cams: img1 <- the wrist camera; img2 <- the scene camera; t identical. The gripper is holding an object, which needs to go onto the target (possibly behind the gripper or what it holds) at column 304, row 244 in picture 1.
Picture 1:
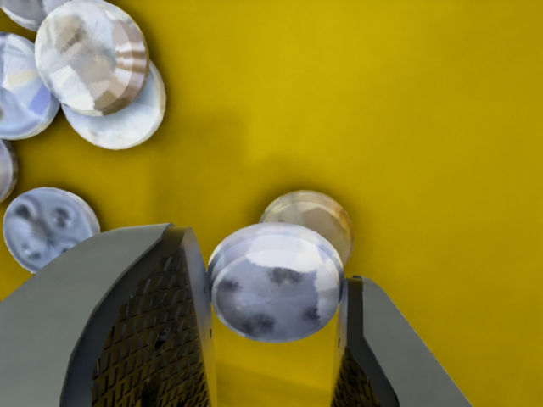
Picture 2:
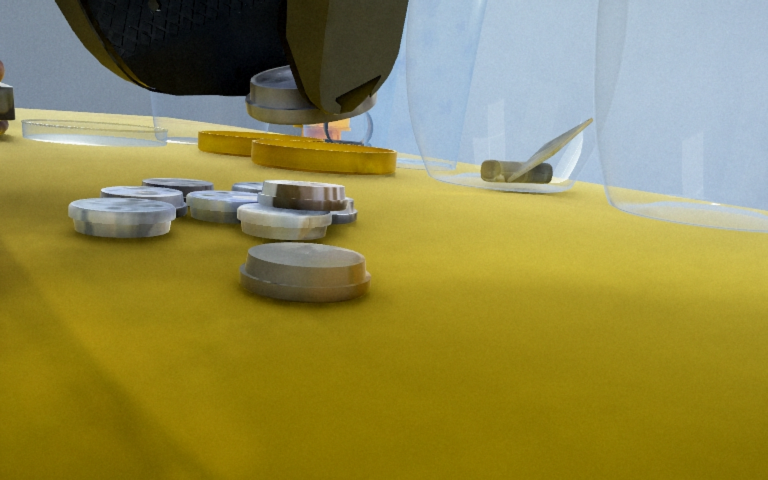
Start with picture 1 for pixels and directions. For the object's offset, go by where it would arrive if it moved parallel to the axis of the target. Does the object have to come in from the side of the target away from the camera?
No
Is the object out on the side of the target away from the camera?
No
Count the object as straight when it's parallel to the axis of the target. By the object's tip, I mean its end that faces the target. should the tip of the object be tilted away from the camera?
yes
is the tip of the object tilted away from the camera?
no
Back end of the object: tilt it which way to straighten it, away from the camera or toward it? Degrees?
Toward the camera, 16°
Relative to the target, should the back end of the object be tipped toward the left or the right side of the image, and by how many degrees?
Toward the left side, 5 degrees
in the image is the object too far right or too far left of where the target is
too far left
